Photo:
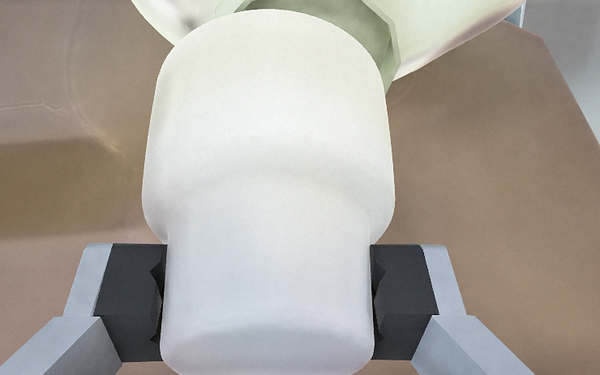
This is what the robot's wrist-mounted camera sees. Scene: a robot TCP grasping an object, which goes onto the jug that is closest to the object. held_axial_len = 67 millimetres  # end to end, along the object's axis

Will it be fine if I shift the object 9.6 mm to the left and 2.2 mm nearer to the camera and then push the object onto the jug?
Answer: Not yet. That move goes the wrong way. Swing the object's tail end 2° to the right, pivoting on its leading end. Shift the object 9.6 mm to the right and 2.2 mm nearer to the camera. Then guide it straight on.
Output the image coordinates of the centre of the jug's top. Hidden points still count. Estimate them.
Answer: (305, 68)
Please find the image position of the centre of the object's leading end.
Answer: (271, 103)
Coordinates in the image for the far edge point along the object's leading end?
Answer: (278, 172)
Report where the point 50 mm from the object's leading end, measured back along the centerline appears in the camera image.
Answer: (268, 277)
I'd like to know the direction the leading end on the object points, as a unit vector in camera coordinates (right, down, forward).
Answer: [-0.02, -0.81, 0.59]
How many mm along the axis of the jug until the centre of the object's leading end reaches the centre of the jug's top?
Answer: 10.0 mm
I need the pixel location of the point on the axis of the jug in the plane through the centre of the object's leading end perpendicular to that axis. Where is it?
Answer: (307, 94)
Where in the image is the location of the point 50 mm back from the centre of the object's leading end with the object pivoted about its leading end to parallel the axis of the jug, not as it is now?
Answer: (277, 278)
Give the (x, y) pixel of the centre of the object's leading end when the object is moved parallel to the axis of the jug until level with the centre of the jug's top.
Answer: (270, 77)
